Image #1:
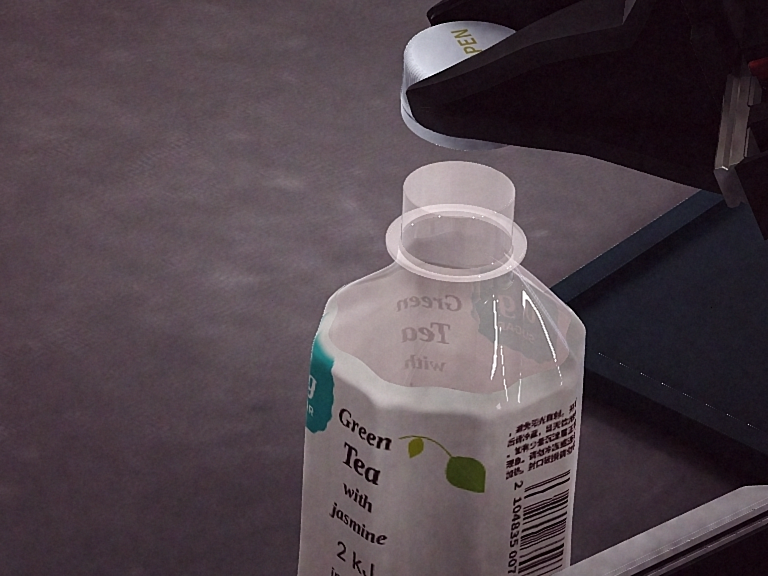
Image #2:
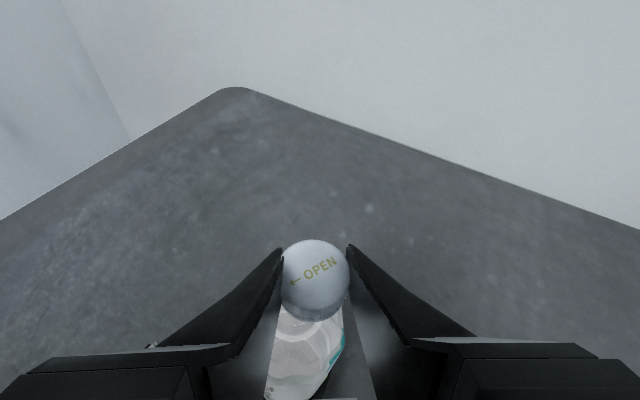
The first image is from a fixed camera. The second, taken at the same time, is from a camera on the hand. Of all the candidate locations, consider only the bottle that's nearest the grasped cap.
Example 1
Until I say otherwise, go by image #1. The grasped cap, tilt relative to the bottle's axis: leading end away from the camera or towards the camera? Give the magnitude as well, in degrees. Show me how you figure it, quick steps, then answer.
Leading end at (469, 113)
10 mm back along its center line: (472, 74)
If it were straight, that would be at (472, 73)
The difference has a component of 1.2 px towards the camera
At about 2.23 px/mm, that's 1.2 / 2.23 = 0.5 mm
Its tail end leans asin(0.5 / 10) = 3° that way, so its leading end points away from the camera
Answer: Away, 3 degrees
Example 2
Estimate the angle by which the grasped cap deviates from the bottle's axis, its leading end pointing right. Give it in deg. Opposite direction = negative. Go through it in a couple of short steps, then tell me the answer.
Leading end at (469, 113)
10 mm back along its center line: (472, 74)
If it were straight, that would be at (472, 73)
The difference has a component of 0.1 px right
At about 4.65 px/mm, that's 0.1 / 4.65 = 0.0 mm
Its tail end leans asin(0.0 / 10) = 0° that way
Answer: 0
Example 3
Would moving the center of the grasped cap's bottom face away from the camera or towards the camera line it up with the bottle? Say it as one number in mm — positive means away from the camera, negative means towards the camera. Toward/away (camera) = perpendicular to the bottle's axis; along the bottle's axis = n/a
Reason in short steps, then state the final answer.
Image #1: leading end at (469, 113), bottle at (459, 188)
Image #2: leading end at (312, 286), bottle at (295, 298)
Let g be the gap along the axis, d the offset away from image #1's camera, and s the offset to the right in image #1
s ≈ 1.2 mm
In image #1 it looks 16.3 mm out along the axis: 0.86 g + 0.51 d = 16.3
In image #2 it looks 7.0 mm across the axis (right is positive): 0.99 d + 0.13 s = 7.0
Solving: g = 14.9 mm, d = 6.9 mm
Answer: -6.9
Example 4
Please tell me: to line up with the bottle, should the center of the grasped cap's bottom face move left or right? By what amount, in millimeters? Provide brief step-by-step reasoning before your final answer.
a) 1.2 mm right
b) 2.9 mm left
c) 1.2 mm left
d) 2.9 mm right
Leading end at (469, 113), bottle at (459, 188)
Gap along the axis ≈ 14.9 mm
Pushed straight on, it lands at (466, 172)
Its miss has a component of 5.6 px right
Scale that way ≈ 4.57 px/mm
Offset = 5.6 / 4.57 = 1.2 mm
Answer: c
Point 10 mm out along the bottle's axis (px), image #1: (461, 148)
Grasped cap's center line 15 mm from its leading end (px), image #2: (312, 271)
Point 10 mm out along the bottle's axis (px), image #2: (295, 289)
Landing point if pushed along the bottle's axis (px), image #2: (310, 299)
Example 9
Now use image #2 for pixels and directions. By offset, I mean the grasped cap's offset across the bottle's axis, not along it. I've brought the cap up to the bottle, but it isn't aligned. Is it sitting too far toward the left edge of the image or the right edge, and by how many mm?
The right edge, 7.0 mm
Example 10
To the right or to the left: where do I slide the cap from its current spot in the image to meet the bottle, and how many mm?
To the left, 7.0 mm
